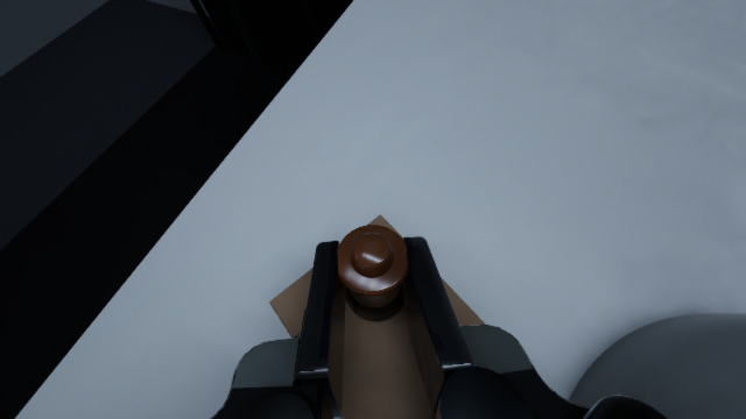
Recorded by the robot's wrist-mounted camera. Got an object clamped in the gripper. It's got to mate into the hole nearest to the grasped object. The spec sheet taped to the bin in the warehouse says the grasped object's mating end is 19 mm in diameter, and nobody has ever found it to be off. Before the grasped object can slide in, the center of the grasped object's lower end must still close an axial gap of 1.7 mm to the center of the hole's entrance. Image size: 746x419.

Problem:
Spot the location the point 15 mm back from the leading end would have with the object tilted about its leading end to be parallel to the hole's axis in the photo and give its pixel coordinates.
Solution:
x=371, y=270

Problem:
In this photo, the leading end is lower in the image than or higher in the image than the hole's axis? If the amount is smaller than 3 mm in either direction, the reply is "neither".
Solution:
neither

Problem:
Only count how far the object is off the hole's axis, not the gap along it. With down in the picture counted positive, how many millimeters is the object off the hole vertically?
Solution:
-1.9 mm

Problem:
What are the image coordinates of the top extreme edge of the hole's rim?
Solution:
x=375, y=258

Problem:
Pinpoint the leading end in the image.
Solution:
x=374, y=281

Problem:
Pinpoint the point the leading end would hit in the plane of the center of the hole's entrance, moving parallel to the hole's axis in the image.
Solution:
x=374, y=282

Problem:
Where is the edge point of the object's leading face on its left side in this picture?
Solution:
x=349, y=281

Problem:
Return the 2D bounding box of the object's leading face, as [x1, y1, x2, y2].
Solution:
[349, 257, 400, 308]

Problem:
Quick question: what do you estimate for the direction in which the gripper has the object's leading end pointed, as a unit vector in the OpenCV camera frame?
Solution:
[0.03, 0.49, 0.87]

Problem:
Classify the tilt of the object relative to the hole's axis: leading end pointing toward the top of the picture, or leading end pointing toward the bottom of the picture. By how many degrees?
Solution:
3° down

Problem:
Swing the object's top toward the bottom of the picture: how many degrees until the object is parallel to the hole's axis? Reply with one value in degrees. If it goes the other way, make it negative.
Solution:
3

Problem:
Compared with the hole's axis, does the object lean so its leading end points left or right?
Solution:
Left

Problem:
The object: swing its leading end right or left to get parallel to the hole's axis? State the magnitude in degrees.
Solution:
2° right

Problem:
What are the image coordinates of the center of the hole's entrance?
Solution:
x=376, y=288

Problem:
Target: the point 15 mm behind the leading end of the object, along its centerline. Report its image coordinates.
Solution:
x=373, y=267

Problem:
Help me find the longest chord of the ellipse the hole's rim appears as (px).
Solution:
64

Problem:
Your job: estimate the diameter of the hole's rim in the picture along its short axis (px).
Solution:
62

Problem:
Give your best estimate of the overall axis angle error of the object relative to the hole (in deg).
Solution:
3
